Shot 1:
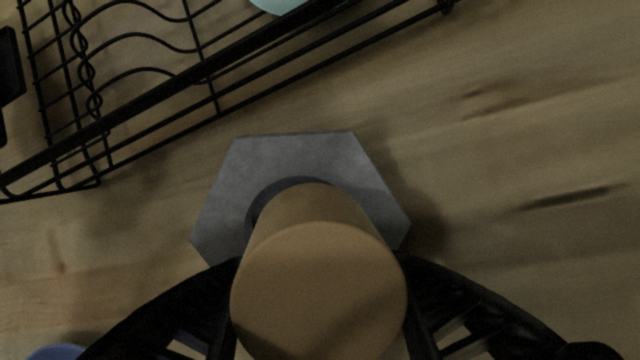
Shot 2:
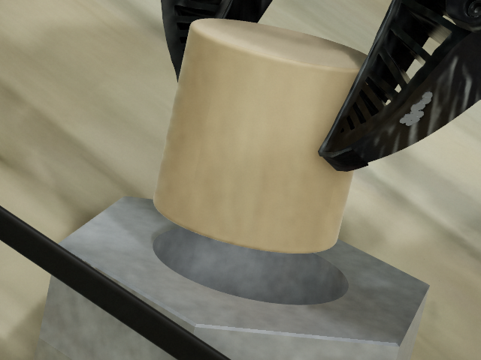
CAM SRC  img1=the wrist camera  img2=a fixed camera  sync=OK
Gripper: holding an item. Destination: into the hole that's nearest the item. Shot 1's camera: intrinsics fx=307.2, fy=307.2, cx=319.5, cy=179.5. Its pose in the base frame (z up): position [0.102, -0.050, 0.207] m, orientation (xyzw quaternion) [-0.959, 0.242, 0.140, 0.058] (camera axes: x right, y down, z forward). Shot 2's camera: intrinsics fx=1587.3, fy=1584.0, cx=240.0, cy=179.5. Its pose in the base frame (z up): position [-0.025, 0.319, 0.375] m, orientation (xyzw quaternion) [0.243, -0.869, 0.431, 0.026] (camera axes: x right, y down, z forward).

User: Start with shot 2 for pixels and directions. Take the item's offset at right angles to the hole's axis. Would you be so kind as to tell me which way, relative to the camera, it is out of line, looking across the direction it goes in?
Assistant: Away from the camera

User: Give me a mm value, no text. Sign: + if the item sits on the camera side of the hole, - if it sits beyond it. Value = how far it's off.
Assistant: -4

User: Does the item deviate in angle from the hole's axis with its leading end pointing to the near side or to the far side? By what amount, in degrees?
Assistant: Near side, 2°

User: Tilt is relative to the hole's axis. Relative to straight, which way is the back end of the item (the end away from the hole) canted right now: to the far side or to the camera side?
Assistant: Far side
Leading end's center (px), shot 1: [312, 238]
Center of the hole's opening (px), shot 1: [301, 231]
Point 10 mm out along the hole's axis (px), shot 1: [300, 238]
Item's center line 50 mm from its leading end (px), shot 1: [319, 295]
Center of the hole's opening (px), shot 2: [250, 263]
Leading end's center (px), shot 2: [244, 221]
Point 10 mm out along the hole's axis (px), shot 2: [257, 233]
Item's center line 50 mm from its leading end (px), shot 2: [280, 64]
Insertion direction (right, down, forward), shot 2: [-0.21, 0.94, 0.28]
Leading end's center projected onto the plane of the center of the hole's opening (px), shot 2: [236, 256]
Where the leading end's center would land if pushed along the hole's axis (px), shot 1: [312, 230]
